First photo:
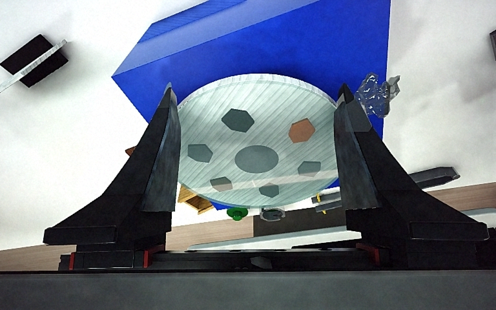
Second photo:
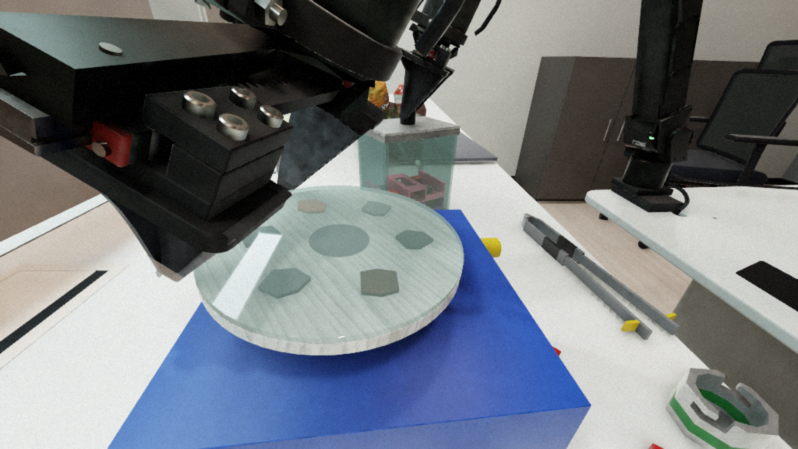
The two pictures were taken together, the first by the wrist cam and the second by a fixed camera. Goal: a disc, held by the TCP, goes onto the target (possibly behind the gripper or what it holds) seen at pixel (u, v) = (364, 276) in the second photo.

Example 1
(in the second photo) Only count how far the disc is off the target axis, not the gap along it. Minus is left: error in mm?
-12 mm
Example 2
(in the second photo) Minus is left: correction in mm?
12 mm
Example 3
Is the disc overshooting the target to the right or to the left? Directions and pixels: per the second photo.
left
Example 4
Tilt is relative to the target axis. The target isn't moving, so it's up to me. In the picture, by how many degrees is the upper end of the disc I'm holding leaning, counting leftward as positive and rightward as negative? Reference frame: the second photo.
-3°
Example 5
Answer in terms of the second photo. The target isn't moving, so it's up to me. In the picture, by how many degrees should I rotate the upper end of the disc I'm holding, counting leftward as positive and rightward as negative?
3°
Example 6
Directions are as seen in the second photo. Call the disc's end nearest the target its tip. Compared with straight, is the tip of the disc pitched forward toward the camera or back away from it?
The tip is pitched back away from the camera.
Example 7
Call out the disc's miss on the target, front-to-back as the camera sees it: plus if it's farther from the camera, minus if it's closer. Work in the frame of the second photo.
-9 mm
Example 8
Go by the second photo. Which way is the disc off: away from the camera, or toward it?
toward
